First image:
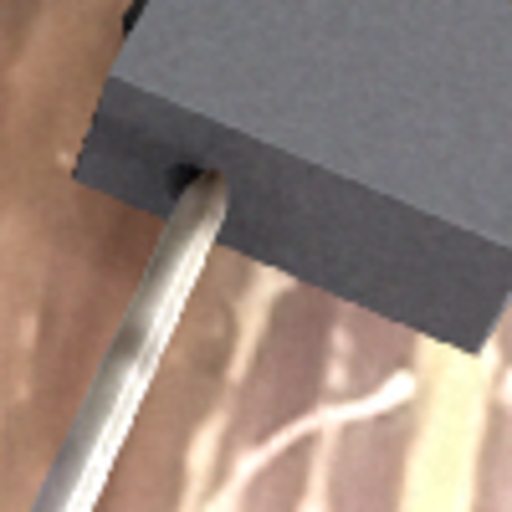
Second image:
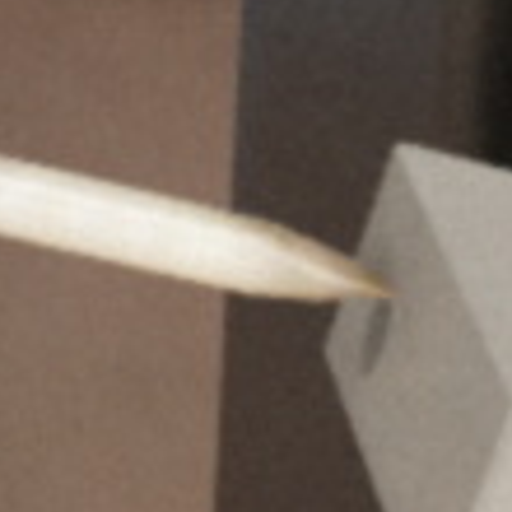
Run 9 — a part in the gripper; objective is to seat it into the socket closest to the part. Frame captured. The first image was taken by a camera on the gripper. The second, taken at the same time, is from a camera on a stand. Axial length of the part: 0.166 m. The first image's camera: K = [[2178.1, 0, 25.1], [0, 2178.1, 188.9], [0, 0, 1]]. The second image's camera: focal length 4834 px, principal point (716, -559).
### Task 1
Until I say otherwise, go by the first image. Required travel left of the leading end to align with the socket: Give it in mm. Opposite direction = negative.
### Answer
2.2
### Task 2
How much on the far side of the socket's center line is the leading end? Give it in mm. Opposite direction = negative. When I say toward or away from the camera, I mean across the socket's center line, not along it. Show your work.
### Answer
The first image: leading end at (218, 172), socket at (188, 185)
The second image: leading end at (388, 289), socket at (375, 335)
Let g be the gap along the axis, d the offset away from the first image's camera, and s the offset to the right in the first image
s ≈ 2.2 mm
In the first image it looks -2.5 mm out along the axis: 0.66 g + 0.75 d - 0.01 s = -2.5
In the second image it looks -0.1 mm out along the axis: 0.97 g + 0.09 d - 0.23 s = -0.1
Solving: g = 0.8 mm, d = -4.0 mm
So: -4.0
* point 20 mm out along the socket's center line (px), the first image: (129, 308)
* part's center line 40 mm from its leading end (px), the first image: (90, 442)
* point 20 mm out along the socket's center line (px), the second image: (86, 263)
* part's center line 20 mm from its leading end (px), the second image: (95, 218)
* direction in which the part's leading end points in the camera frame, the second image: [0.93, 0.27, 0.26]
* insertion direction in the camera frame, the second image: [0.92, 0.28, 0.27]
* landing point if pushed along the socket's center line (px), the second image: (400, 292)
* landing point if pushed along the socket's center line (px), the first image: (220, 167)
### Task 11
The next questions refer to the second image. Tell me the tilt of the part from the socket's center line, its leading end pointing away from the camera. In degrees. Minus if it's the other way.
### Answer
0
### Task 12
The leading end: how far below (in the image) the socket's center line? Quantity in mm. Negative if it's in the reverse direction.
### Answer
-3.1
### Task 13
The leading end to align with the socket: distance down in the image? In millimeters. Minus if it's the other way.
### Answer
3.1
